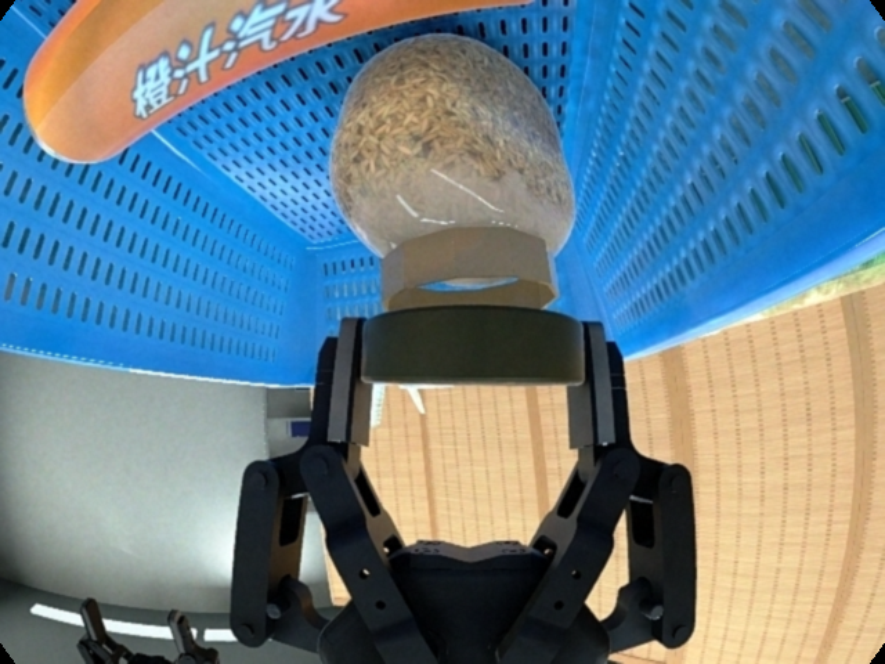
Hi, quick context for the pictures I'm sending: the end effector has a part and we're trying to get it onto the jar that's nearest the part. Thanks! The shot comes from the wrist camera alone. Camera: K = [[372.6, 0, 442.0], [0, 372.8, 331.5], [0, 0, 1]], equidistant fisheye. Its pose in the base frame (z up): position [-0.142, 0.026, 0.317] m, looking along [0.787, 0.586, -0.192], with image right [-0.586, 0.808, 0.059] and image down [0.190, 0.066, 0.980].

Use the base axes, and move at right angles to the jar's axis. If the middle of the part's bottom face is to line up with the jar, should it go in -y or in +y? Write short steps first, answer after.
Move right ≈ -0.2 mm, along [-0.66, 0.75, 0.00]
Move away from the camera ≈ 8.4 mm, along [0.75, 0.66, 0.00]
y: -0.2 × 0.75 + 8.4 × 0.66 = 5.4 mm
So: +y
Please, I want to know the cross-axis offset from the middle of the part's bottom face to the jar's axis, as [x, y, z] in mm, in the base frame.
[6.4, 5.5, 0.0]
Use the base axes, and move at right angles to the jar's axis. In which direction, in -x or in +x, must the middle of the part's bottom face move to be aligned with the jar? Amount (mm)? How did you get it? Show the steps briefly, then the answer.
Move right ≈ -0.2 mm, along [-0.66, 0.75, 0.00]
Move away from the camera ≈ 8.4 mm, along [0.75, 0.66, 0.00]
x: -0.2 × -0.66 + 8.4 × 0.75 = 6.4 mm
So: +x, 6.4 mm
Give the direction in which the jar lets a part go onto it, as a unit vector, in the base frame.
[0.00, 0.00, -1.00]
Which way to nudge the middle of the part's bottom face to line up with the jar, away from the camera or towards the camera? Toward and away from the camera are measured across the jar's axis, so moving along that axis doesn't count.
away
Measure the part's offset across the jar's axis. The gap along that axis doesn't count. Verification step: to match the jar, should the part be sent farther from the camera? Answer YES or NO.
YES
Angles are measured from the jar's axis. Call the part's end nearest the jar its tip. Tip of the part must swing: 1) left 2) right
1
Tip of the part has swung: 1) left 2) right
2
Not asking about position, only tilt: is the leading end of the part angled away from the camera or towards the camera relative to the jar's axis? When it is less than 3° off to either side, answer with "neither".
neither
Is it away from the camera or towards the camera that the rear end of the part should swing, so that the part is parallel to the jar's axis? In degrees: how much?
towards, 2°
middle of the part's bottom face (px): [473, 327]
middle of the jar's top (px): [470, 305]
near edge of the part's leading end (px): [470, 302]
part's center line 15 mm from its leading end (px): [472, 377]
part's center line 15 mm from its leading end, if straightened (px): [476, 376]
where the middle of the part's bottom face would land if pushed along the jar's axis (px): [470, 298]
